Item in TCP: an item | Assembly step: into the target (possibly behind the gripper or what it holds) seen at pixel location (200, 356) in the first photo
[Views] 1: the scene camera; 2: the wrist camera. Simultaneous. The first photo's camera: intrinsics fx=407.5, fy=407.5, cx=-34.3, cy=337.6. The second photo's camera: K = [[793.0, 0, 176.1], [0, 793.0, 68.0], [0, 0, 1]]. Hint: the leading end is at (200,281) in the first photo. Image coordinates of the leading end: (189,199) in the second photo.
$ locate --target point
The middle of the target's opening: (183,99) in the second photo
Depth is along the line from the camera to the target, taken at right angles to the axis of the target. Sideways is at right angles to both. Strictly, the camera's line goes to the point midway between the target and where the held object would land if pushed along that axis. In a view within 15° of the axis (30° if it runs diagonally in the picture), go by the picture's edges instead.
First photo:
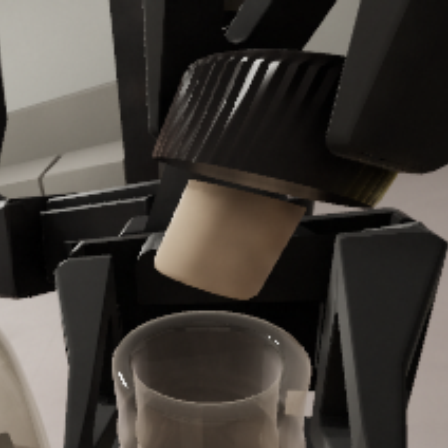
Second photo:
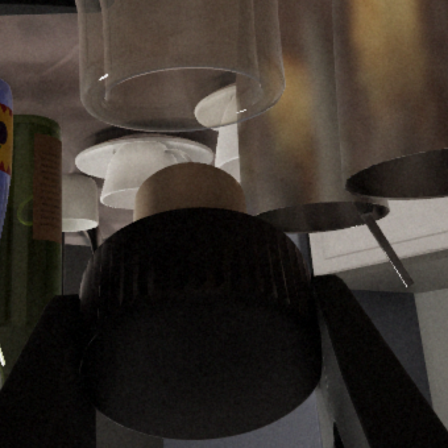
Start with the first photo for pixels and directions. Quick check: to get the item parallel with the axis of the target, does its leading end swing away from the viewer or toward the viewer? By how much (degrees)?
away, 20.2 deg
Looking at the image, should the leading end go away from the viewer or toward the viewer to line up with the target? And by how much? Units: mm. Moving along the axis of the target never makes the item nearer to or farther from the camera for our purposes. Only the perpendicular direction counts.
0 mm
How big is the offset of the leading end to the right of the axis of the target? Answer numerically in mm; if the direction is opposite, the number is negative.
0
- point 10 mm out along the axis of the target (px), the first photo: (200,308)
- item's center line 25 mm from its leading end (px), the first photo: (290,104)
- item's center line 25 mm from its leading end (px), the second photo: (200,357)
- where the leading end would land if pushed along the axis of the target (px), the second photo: (182,99)
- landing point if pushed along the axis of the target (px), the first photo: (201,355)
